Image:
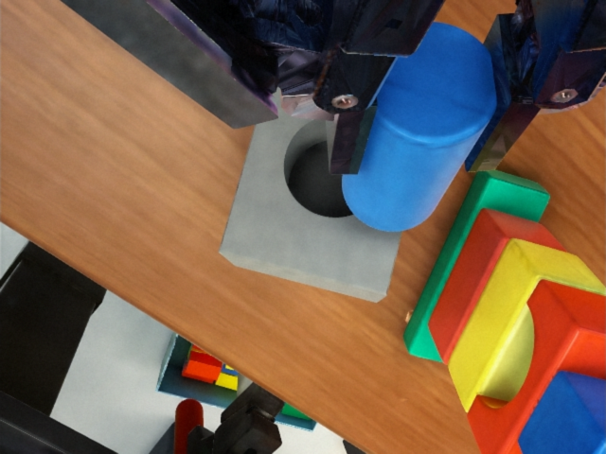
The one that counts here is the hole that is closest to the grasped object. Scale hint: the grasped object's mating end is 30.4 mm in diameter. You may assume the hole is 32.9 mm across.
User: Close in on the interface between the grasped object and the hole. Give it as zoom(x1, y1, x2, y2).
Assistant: zoom(210, 30, 530, 350)
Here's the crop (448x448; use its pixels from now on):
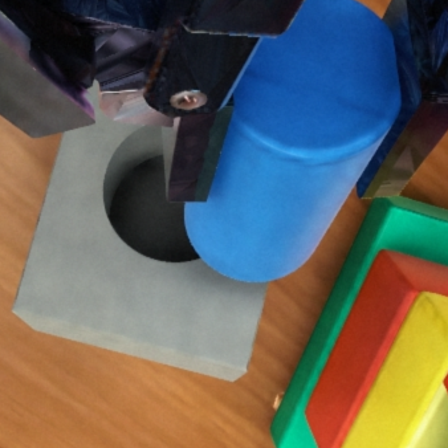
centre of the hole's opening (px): (176, 189)
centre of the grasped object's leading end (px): (253, 216)
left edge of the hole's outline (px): (101, 189)
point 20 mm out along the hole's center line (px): (178, 162)
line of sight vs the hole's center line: 15°
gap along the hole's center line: 3.6 mm
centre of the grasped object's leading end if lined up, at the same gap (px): (176, 184)
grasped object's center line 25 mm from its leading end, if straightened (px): (266, 185)
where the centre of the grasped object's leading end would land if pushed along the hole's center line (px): (251, 220)
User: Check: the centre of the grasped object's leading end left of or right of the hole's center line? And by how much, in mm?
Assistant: 16.3 mm right
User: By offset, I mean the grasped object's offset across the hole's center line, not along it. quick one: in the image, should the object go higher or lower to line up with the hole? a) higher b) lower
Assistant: a
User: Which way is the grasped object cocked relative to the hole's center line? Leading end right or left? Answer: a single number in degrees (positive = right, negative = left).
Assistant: -3
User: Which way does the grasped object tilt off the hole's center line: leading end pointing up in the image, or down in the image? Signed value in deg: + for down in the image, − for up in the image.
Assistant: 8
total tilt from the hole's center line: 8°
